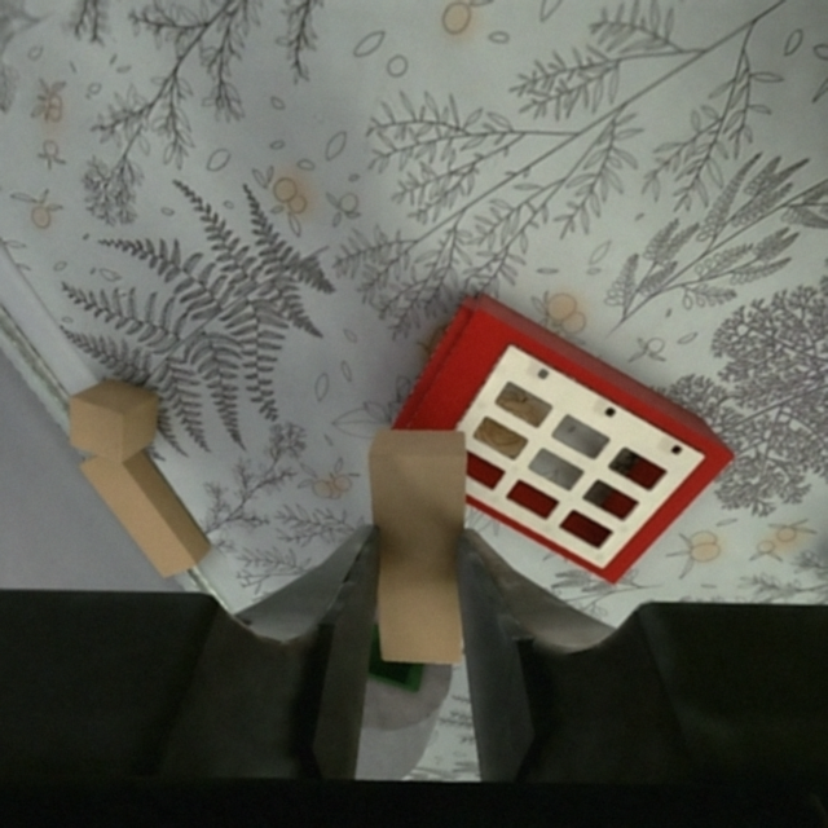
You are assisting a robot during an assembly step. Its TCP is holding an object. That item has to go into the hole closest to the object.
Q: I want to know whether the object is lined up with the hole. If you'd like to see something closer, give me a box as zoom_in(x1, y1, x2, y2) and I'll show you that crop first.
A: zoom_in(290, 340, 720, 770)
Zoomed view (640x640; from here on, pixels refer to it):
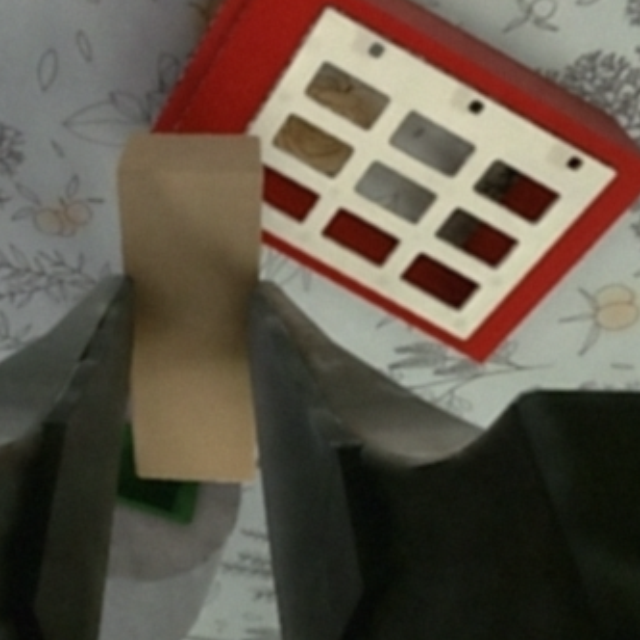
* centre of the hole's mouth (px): [126, 461]
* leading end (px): [197, 453]
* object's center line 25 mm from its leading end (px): [195, 365]
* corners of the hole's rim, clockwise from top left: [77, 412], [193, 449], [180, 516], [53, 475]
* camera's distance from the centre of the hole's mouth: 20.1 cm
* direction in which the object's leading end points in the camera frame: [0.02, 0.91, 0.42]
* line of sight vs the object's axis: 41.4°
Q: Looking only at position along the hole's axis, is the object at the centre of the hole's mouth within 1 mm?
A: no
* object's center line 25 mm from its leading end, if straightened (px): [226, 368]
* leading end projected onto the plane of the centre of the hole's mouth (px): [180, 502]
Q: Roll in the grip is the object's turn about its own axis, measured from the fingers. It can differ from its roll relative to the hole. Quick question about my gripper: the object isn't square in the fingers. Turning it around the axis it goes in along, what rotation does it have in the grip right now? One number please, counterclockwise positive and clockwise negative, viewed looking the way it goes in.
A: -3.6°
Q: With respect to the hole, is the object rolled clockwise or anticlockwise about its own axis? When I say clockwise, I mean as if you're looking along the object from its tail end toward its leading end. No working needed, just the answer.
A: anticlockwise
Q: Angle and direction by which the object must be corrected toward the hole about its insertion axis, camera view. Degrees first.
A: 5.0° clockwise
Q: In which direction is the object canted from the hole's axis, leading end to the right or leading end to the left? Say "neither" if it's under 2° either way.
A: right
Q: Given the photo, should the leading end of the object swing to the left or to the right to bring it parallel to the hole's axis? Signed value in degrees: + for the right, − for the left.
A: -14.7
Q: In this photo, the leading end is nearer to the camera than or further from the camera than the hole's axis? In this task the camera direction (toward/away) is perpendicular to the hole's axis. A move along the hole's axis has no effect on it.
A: nearer
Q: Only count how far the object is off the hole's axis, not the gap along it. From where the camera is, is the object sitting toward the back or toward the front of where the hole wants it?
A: front
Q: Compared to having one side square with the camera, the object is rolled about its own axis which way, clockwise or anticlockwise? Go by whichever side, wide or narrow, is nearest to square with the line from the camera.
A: clockwise
